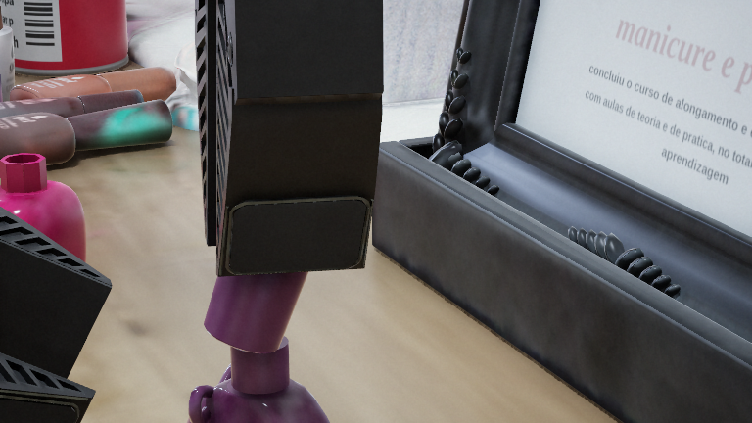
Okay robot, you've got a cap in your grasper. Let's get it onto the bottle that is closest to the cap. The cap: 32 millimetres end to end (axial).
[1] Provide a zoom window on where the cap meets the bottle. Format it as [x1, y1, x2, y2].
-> [140, 233, 330, 423]
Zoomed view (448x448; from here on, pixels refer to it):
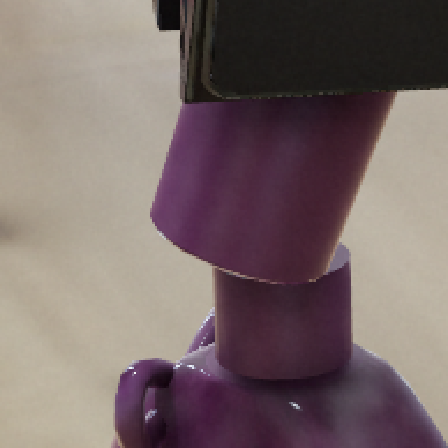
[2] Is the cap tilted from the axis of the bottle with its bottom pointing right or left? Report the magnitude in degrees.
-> Left, 20°
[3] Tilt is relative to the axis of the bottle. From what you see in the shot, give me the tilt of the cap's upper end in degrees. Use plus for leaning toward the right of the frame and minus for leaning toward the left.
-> 20°
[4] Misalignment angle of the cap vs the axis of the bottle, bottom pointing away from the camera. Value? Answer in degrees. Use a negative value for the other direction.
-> -1
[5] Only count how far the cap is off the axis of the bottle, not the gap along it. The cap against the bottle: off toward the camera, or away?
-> toward the camera
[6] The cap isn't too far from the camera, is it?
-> No, it isn't.
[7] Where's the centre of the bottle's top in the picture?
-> (281, 256)
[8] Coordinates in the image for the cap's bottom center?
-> (236, 246)
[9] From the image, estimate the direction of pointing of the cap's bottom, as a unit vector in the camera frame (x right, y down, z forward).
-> [-0.33, 0.92, 0.22]
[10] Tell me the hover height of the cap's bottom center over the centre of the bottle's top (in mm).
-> 4 mm
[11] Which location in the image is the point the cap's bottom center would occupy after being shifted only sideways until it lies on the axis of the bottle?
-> (279, 209)
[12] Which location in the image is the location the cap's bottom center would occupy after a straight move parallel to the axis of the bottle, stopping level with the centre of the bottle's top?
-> (238, 294)
